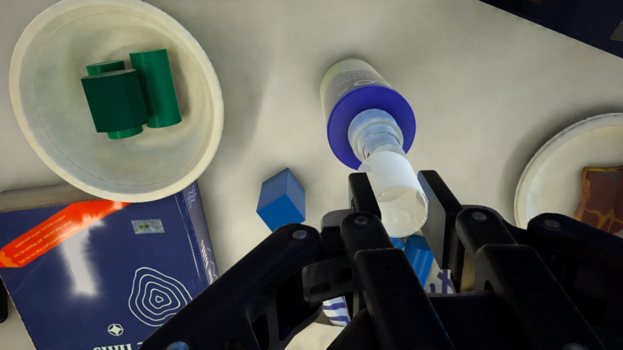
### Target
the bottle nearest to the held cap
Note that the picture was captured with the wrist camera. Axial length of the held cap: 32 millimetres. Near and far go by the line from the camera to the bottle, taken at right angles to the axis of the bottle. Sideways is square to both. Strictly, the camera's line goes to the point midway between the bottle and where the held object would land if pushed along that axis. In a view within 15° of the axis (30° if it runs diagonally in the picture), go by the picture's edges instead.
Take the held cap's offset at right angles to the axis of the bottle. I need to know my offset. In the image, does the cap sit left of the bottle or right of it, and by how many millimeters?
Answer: Left of it, 4.5 mm

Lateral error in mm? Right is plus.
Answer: -4.5 mm

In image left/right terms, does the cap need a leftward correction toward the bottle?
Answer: No
